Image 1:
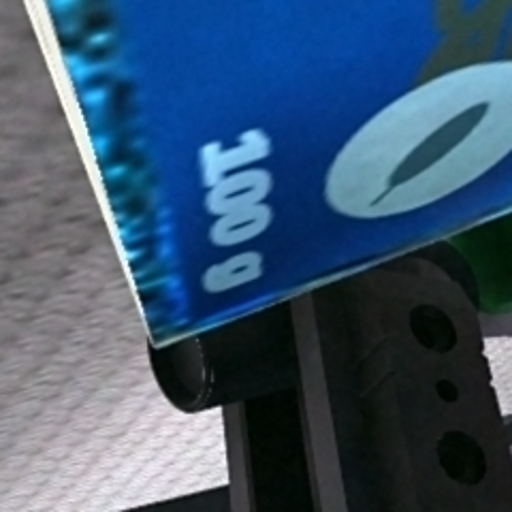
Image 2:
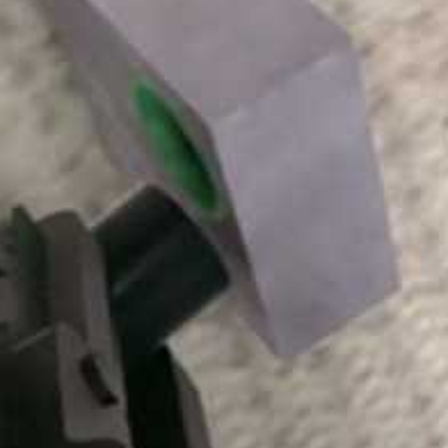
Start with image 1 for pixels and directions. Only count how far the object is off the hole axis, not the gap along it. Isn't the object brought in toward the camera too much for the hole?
No
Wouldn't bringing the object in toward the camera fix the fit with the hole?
Yes
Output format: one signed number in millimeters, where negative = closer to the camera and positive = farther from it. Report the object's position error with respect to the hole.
7.2
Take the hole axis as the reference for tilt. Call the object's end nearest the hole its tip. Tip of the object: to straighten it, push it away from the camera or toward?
Away
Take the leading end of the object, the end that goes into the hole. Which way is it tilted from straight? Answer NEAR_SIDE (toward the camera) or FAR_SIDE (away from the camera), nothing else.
NEAR_SIDE
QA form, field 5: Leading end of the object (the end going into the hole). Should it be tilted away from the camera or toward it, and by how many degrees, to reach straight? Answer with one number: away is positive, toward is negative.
5°
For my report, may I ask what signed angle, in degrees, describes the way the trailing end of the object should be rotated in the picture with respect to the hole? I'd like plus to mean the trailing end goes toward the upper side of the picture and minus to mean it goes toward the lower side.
+5°
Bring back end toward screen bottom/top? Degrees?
Toward screen top, 5°
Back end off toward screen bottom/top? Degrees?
Toward screen bottom, 5°
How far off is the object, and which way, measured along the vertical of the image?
5.9 mm toward the bottom
